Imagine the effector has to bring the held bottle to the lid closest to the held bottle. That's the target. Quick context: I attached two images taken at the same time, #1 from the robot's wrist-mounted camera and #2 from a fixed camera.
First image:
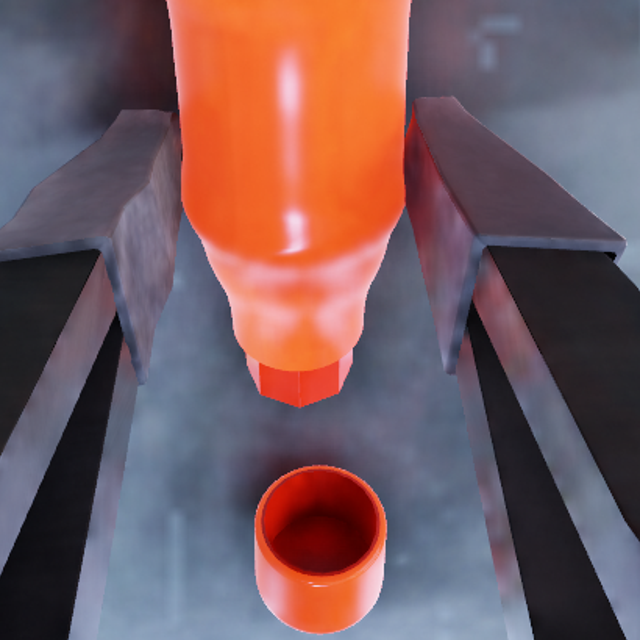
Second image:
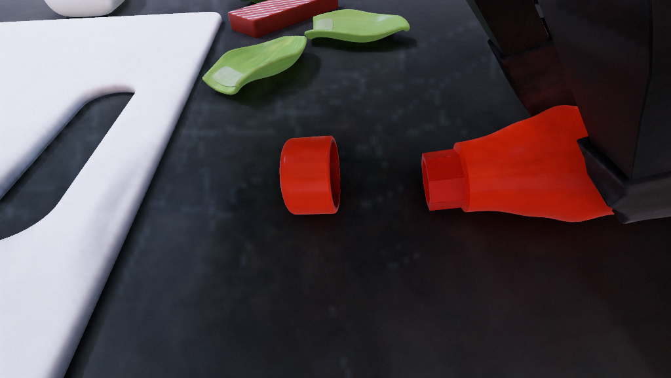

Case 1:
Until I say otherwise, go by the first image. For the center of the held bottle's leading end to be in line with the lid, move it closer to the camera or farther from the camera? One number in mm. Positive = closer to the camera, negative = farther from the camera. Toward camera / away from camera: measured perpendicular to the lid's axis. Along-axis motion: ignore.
7.2
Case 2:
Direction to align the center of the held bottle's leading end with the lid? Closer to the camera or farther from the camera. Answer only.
Closer
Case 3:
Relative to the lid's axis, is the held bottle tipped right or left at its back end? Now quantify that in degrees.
1° left
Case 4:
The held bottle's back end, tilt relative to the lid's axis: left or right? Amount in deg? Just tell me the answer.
1° left
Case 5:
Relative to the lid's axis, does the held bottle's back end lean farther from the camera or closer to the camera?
Closer
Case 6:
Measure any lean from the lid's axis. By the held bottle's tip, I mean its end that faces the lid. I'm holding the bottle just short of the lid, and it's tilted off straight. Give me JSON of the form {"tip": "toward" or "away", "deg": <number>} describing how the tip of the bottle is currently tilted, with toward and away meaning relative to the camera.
{"tip": "away", "deg": 6}
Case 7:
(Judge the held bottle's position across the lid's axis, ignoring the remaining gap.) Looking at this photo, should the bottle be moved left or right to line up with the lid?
It should be moved right.
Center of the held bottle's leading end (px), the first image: (299, 362)
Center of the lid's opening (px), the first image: (320, 518)
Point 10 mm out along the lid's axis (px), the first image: (321, 471)
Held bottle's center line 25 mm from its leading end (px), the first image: (296, 233)
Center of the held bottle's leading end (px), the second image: (425, 182)
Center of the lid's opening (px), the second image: (335, 174)
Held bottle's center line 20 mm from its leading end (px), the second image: (504, 171)
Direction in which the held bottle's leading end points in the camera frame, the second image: [-0.97, 0.13, 0.20]
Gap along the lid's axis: 23.9 mm
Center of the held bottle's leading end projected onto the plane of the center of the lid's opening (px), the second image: (339, 185)
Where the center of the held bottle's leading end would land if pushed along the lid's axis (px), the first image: (298, 478)
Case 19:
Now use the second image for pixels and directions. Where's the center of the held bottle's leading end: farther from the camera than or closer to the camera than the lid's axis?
Farther
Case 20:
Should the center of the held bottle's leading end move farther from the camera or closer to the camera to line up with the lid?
Closer
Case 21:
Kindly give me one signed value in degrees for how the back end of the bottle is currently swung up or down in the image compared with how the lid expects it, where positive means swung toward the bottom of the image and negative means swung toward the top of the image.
-5°
